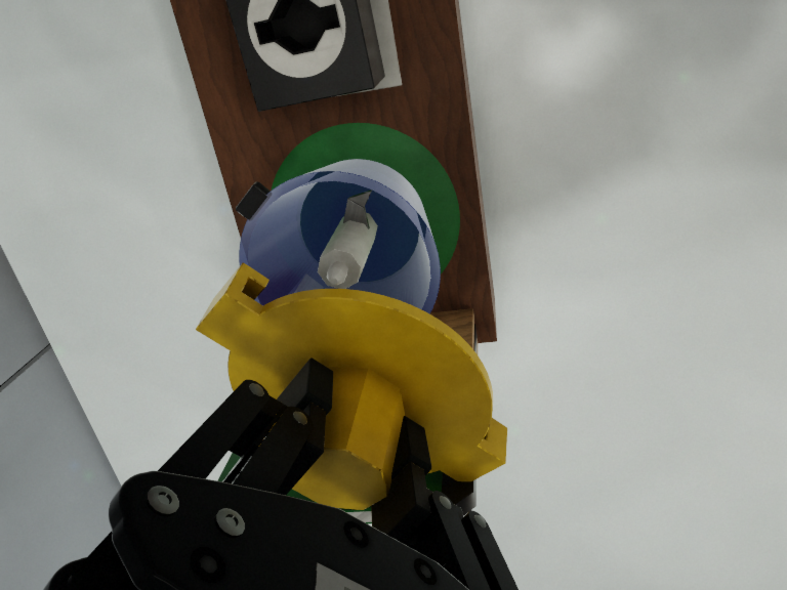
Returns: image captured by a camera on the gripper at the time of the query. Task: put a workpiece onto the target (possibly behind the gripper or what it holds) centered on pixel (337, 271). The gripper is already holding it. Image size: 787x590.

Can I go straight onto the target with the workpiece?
Not yet. Swing the workpiece's tail end 14.6 degrees closer to the camera, pivoting on its leading end. Move the workpiece 17.9 mm left. Then push it straight on.

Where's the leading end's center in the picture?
(366, 365)

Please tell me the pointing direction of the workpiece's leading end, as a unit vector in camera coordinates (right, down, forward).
[0.17, -0.65, 0.74]

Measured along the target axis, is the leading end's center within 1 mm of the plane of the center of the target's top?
No

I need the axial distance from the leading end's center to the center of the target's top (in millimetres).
44.2

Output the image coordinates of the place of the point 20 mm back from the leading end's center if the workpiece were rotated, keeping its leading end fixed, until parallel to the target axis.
(353, 409)

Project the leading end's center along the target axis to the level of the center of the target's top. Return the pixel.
(387, 293)

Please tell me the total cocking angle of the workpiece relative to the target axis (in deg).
14.7
